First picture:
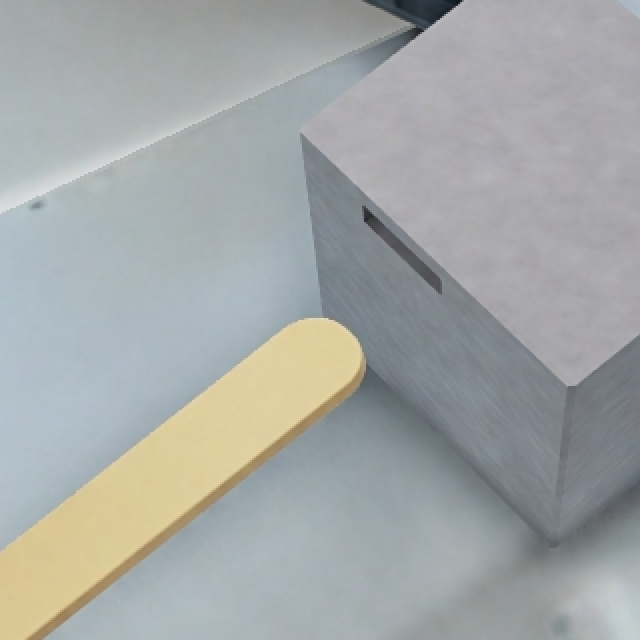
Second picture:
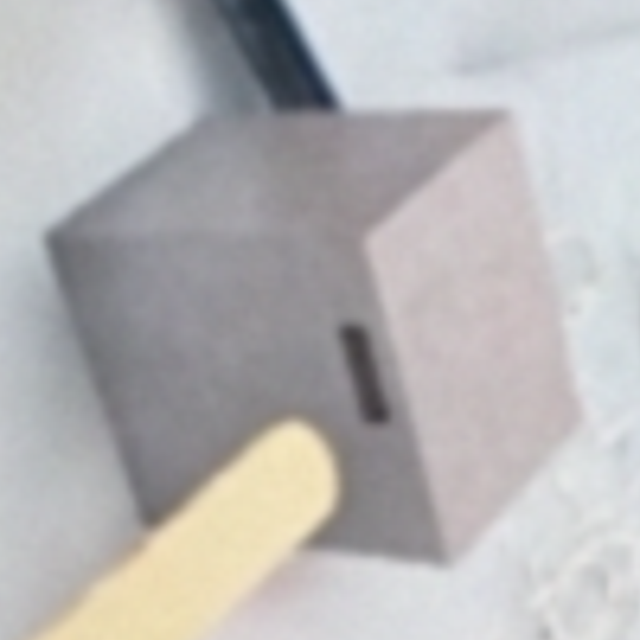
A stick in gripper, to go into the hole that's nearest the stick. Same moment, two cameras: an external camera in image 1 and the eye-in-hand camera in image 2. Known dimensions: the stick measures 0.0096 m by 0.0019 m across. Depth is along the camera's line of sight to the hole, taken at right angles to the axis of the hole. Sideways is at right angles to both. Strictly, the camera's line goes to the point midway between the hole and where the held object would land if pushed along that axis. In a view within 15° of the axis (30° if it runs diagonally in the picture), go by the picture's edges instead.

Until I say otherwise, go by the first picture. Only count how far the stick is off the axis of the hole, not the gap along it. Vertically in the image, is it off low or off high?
Low
